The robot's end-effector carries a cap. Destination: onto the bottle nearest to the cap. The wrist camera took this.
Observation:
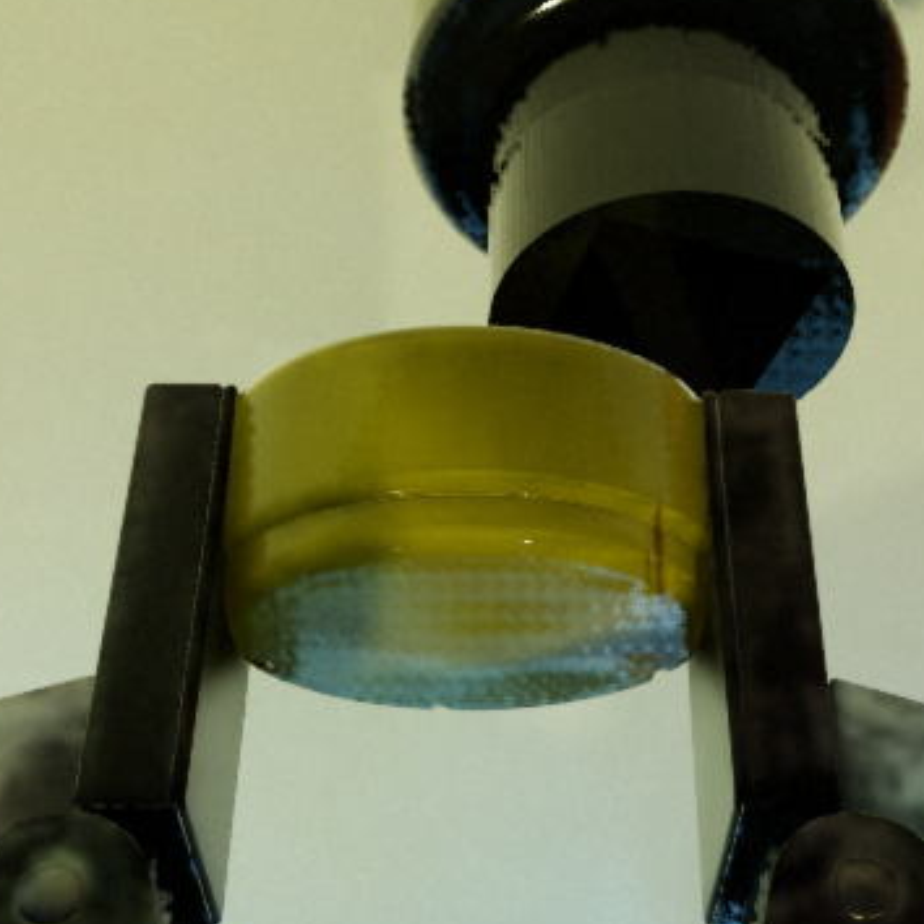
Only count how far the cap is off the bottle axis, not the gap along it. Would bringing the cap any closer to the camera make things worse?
Yes
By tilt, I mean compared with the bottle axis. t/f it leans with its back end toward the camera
false
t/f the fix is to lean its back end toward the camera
true
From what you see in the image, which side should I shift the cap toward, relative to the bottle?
The right
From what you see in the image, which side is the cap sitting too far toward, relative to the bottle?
The left
